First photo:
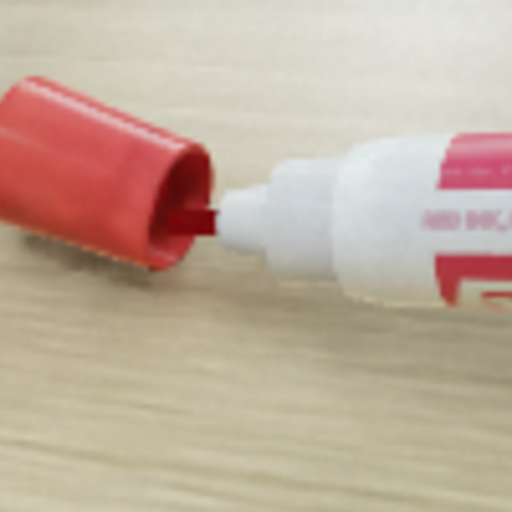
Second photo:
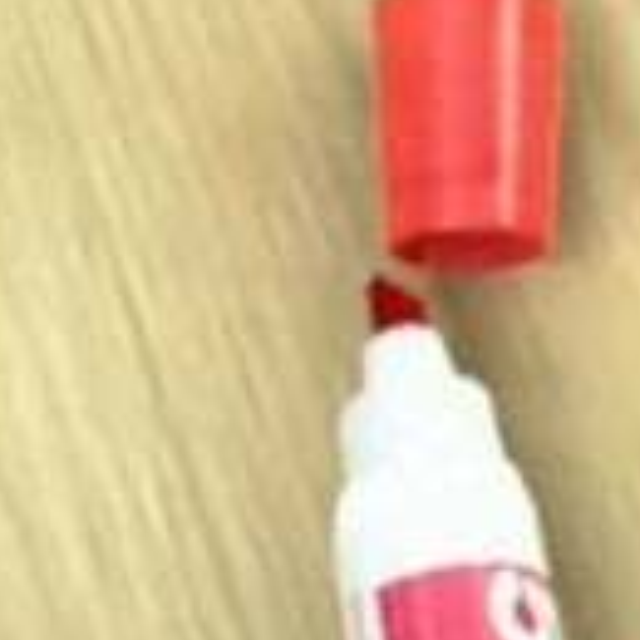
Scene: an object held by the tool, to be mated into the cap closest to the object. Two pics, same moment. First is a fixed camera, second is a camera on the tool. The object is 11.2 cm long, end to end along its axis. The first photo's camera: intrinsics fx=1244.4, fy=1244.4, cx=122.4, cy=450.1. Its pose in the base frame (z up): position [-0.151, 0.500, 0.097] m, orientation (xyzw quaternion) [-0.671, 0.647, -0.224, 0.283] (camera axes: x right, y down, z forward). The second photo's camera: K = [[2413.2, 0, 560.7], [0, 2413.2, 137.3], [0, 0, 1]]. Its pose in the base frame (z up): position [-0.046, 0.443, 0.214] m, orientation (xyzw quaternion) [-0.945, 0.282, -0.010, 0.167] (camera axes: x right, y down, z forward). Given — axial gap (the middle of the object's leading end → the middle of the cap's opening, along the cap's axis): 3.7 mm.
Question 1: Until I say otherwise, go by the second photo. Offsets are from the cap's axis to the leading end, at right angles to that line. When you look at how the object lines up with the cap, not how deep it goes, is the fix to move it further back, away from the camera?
Yes
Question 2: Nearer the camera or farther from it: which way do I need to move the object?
Farther from it.
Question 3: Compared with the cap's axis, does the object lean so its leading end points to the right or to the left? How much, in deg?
left, 9°
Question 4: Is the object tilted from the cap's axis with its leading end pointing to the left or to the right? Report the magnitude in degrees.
left, 9°
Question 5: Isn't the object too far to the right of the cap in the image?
No
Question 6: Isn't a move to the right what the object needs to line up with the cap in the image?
Yes
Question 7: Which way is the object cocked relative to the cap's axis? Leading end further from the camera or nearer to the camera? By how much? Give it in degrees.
further, 16°
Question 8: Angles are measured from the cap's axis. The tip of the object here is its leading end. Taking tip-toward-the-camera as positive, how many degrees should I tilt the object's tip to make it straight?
16 degrees
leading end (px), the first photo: (172, 222)
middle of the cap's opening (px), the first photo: (179, 209)
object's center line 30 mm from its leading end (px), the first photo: (447, 221)
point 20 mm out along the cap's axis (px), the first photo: (334, 265)
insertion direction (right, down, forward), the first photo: [-0.82, -0.39, 0.43]
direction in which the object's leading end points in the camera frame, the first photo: [-0.87, -0.09, 0.49]
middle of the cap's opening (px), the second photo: (467, 250)
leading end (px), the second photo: (383, 281)
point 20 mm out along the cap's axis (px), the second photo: (468, 473)
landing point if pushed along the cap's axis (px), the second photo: (384, 241)
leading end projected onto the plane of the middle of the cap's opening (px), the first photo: (144, 212)
